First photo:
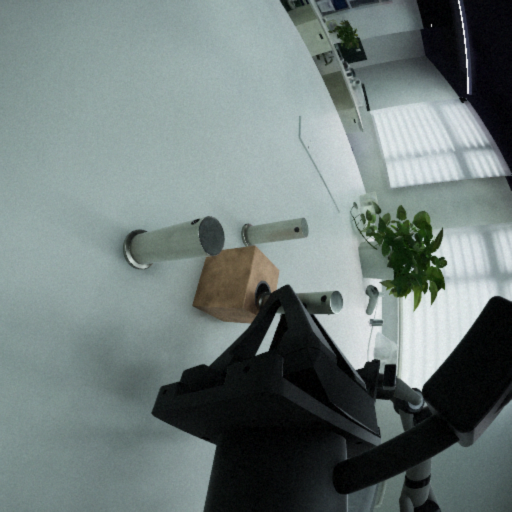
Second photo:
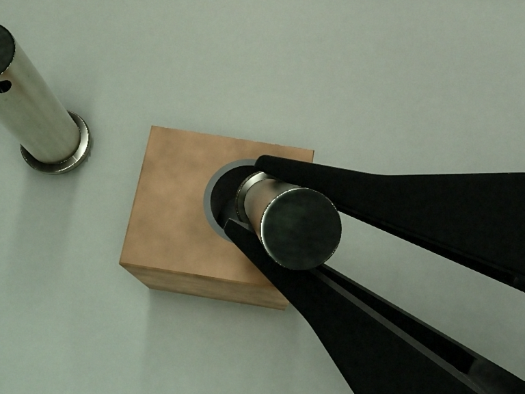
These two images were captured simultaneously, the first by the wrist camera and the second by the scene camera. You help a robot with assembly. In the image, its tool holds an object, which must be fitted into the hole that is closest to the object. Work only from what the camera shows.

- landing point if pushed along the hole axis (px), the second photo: [267, 206]
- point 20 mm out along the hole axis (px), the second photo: [248, 177]
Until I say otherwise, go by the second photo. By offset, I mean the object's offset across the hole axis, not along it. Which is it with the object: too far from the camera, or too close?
Too close to the camera, 1.5 mm.
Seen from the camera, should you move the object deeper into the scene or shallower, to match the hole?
Deeper
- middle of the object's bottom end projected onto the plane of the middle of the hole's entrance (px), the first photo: [261, 303]
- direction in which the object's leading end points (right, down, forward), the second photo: [-0.07, -0.06, 1.00]
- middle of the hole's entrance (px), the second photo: [248, 201]
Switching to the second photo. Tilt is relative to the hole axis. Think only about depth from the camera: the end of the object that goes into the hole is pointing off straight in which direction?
Away from the camera
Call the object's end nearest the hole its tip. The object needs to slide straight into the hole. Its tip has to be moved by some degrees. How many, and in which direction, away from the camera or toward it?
21 degrees, toward the camera.
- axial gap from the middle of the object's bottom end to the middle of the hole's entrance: 3.5 mm
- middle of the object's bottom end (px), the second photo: [268, 203]
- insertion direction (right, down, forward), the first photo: [-0.85, 0.09, 0.51]
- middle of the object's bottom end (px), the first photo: [265, 303]
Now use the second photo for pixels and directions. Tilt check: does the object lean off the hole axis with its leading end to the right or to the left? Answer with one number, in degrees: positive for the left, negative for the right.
4
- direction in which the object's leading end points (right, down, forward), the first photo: [-0.61, 0.15, 0.78]
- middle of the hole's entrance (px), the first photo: [263, 297]
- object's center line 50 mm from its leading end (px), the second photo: [291, 221]
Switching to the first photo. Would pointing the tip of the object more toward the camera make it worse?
No
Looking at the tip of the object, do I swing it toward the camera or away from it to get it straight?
Toward
